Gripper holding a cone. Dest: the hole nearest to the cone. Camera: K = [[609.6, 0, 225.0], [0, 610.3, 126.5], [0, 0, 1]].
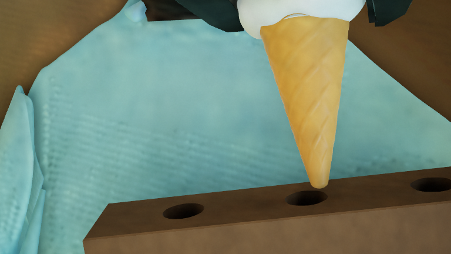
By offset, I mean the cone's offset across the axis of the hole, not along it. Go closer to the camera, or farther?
Farther.
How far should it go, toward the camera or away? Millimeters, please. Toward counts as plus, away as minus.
-2.0 mm
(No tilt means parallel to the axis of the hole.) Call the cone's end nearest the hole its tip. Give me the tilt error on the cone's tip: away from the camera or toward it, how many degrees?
Toward the camera, 15°
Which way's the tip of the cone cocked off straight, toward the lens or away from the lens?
Toward
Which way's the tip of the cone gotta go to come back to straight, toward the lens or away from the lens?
Away
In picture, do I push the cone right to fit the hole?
No
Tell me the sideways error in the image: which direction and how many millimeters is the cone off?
Right, 4.8 mm
